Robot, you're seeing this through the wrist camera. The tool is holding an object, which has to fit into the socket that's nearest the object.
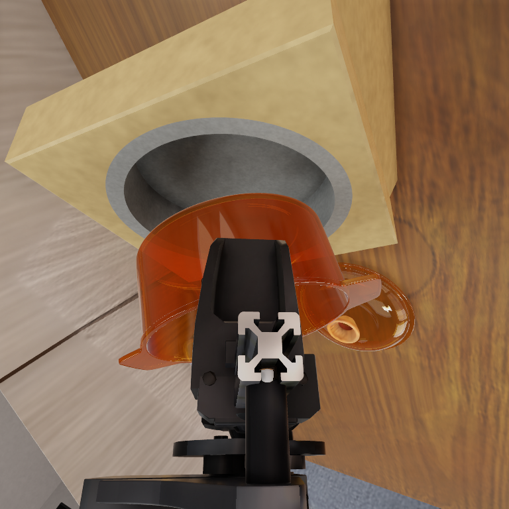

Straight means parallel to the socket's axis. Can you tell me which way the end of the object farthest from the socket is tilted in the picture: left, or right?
Right
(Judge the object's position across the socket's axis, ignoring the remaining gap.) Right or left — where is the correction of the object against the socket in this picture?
Left
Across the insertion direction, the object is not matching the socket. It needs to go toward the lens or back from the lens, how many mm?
Toward the lens, 12 mm.
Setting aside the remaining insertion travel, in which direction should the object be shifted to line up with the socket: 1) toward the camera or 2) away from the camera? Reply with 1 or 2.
1
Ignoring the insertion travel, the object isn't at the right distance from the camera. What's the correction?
Bring it closer to the camera.
